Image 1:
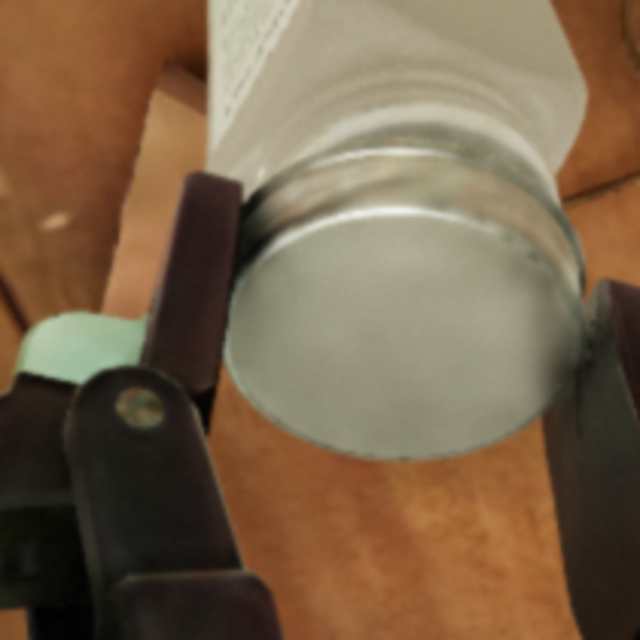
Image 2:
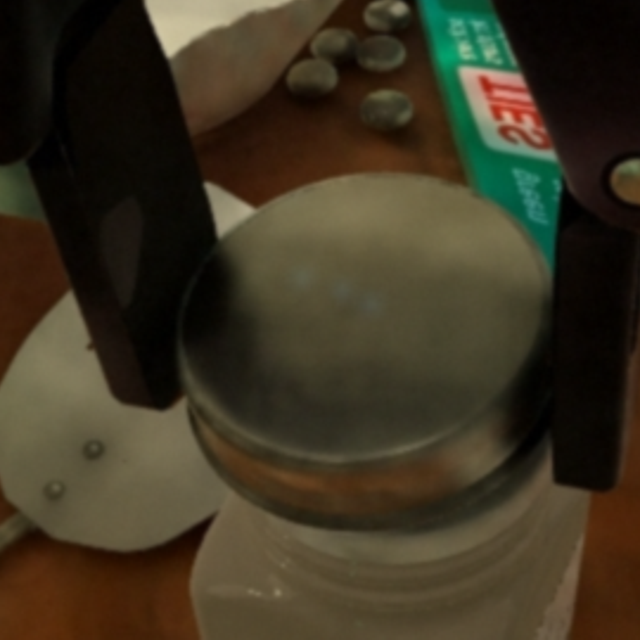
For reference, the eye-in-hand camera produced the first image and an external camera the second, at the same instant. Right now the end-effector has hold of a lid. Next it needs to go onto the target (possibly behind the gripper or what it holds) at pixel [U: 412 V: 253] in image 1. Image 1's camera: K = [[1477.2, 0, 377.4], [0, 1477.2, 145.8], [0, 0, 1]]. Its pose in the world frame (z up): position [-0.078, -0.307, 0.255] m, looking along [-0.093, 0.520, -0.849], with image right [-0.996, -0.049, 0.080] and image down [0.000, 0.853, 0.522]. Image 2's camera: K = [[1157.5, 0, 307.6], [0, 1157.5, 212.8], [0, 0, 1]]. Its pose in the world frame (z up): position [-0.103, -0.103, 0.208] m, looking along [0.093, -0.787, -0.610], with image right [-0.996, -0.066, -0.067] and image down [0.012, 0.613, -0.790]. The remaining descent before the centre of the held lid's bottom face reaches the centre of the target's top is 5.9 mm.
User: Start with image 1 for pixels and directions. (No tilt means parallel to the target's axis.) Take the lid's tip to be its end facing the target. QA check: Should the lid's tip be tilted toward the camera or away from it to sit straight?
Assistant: The tip should be tilted 6° away from the camera.

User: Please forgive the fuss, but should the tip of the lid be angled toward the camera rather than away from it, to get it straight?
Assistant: No

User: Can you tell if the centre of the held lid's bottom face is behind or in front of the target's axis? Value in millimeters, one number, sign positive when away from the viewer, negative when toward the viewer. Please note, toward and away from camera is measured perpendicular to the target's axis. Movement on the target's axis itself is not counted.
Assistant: -1

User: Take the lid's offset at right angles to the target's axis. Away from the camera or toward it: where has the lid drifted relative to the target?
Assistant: Toward it

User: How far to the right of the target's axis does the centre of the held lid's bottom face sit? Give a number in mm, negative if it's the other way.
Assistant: -2

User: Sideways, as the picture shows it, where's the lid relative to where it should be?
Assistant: Too far left

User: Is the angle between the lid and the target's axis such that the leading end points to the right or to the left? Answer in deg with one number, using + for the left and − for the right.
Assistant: -7

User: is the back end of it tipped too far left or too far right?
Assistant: left
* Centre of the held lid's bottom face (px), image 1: x=401, y=279
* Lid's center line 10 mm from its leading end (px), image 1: x=400, y=337
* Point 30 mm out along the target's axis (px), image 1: x=439, y=415
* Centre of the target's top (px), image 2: x=390, y=400
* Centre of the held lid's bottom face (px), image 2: x=372, y=363
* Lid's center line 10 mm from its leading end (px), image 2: x=360, y=308
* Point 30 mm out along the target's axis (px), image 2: x=383, y=201
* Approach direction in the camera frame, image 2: [0.07, 0.79, 0.61]
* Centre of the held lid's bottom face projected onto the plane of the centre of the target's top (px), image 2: x=374, y=398
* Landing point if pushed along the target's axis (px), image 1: x=397, y=250

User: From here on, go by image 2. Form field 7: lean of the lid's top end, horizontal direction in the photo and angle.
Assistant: Left, 6°

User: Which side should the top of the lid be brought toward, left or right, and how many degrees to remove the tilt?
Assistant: Right, 6°
